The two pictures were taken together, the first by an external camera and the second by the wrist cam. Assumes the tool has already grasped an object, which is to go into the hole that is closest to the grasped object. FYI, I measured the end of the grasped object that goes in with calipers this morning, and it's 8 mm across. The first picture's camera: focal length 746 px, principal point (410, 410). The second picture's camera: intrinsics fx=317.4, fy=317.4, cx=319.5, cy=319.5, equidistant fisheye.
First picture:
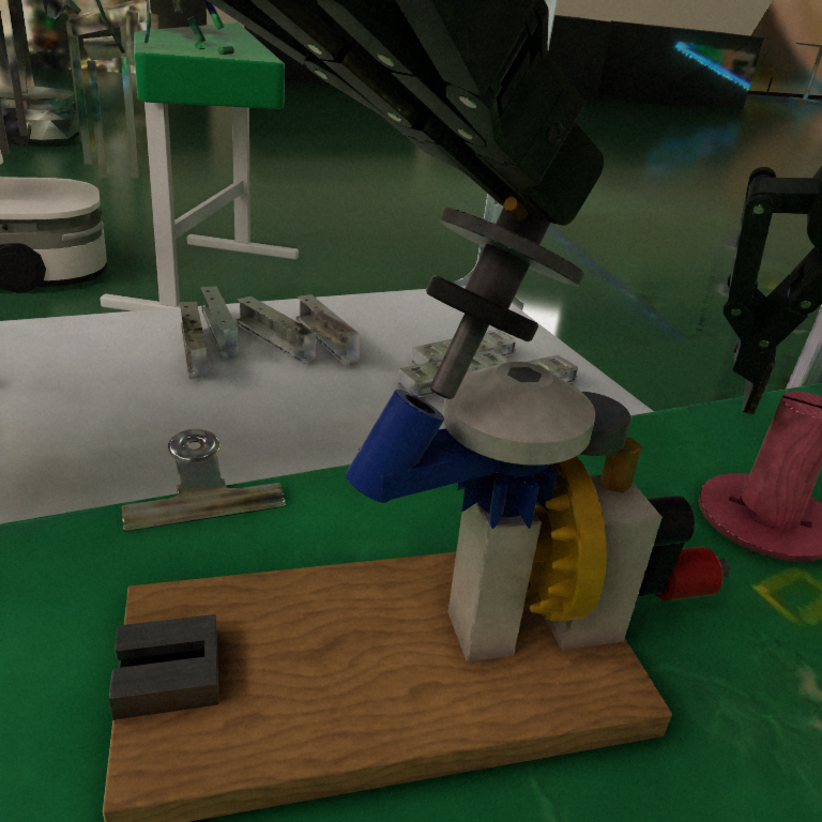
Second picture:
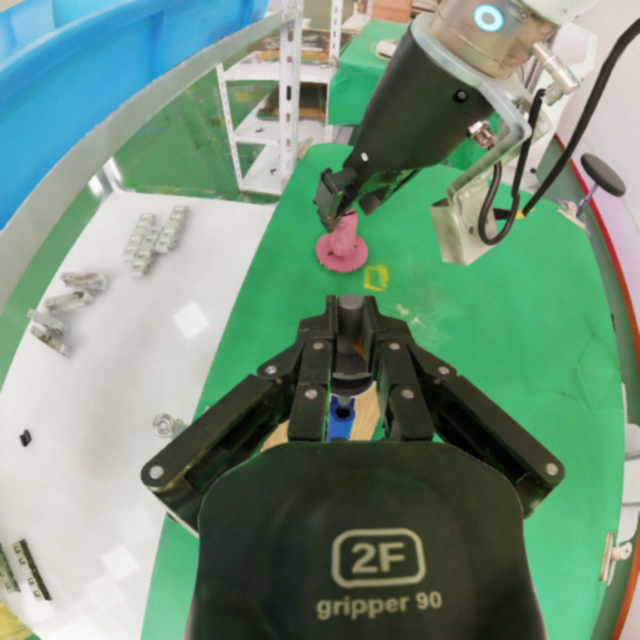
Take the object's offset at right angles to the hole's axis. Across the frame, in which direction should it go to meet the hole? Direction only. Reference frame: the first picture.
left
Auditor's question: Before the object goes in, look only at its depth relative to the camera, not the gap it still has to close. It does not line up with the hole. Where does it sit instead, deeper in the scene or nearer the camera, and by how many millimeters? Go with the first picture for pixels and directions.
Deeper in the scene, 3 mm
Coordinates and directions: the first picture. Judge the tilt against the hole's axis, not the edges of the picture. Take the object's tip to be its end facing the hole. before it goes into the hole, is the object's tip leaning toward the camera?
yes
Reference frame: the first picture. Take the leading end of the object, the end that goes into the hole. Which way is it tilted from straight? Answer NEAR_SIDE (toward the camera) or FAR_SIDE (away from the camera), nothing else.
NEAR_SIDE
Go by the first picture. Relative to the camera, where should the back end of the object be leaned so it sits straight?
Toward the camera
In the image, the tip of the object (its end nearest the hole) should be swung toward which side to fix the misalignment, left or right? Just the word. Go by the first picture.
left
